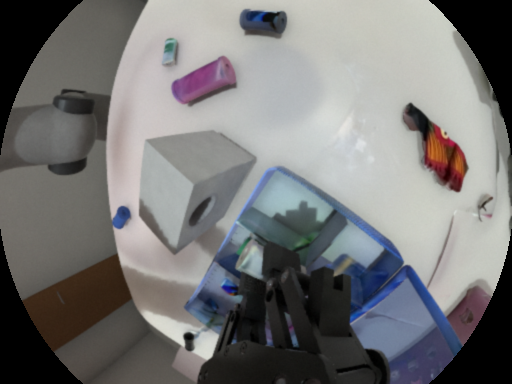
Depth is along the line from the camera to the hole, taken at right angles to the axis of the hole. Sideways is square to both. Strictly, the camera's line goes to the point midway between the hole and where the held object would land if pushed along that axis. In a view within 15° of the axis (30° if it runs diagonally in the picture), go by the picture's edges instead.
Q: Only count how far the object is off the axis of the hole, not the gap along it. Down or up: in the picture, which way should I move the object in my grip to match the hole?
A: up
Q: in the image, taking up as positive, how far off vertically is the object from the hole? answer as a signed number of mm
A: -3.4 mm
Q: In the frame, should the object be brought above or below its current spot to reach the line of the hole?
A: Above
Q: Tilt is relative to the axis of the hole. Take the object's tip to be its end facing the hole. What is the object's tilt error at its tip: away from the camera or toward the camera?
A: The tip is off by 11° toward the camera.
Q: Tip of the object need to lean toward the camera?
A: No
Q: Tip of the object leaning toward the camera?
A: Yes
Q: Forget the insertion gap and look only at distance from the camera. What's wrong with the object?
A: Too close to the camera.
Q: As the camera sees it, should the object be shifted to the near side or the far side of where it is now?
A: the far side
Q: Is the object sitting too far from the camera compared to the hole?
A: No
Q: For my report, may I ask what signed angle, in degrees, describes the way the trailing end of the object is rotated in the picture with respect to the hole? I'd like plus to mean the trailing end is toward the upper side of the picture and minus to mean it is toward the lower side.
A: +9°
